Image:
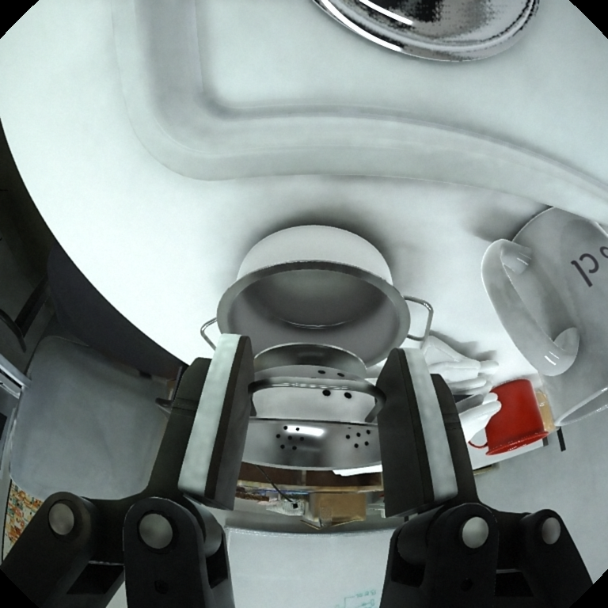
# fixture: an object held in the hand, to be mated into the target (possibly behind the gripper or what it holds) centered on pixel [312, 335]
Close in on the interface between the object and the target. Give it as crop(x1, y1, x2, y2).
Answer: crop(170, 170, 480, 480)
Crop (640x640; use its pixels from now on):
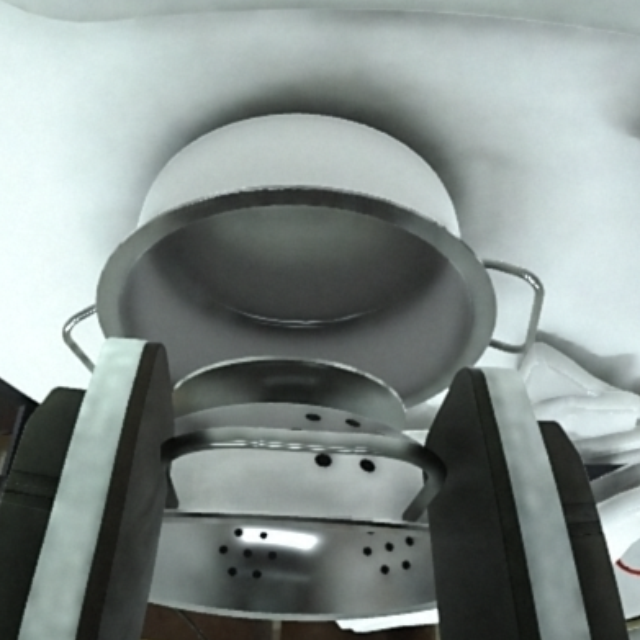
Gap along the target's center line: 20.0 mm
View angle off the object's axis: 62.8°
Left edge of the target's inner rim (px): [118, 332]
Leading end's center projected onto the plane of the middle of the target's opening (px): [288, 351]
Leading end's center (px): [285, 421]
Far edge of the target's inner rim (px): [290, 420]
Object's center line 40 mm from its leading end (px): [277, 587]
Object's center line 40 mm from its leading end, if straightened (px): [277, 588]

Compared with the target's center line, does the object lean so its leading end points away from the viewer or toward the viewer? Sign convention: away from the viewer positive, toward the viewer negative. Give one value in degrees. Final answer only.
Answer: +1.4

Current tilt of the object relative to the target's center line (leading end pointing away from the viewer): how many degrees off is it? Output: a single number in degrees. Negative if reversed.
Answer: +1.4
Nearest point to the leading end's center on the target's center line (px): [292, 413]

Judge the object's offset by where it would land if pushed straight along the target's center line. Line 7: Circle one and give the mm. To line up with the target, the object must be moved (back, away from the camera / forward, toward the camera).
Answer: Forward, toward the camera, 4.6 mm
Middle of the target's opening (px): [294, 341]
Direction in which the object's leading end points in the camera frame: [0.05, -0.75, 0.66]
